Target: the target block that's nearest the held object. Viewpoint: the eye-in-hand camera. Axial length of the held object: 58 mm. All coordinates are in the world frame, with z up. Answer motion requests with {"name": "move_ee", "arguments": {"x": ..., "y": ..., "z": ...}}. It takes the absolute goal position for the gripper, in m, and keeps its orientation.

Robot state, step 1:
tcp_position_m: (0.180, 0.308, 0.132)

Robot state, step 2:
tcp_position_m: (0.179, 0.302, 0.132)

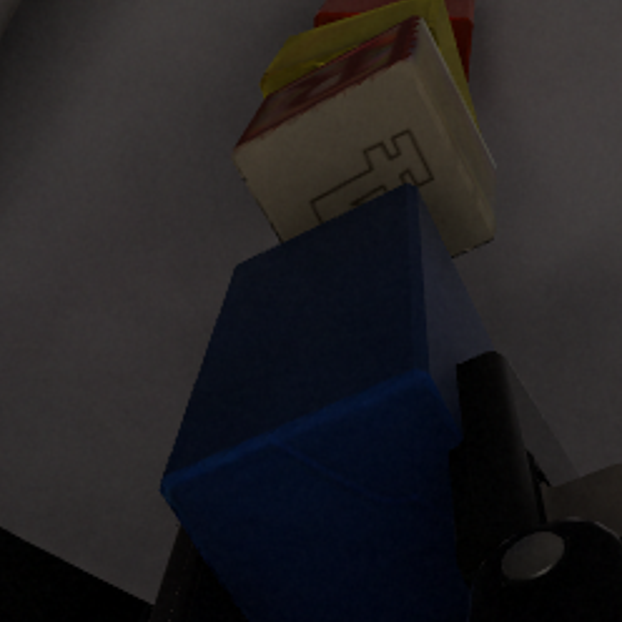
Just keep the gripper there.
{"name": "move_ee", "arguments": {"x": 0.179, "y": 0.302, "z": 0.132}}

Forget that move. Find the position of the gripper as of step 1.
(0.180, 0.308, 0.132)
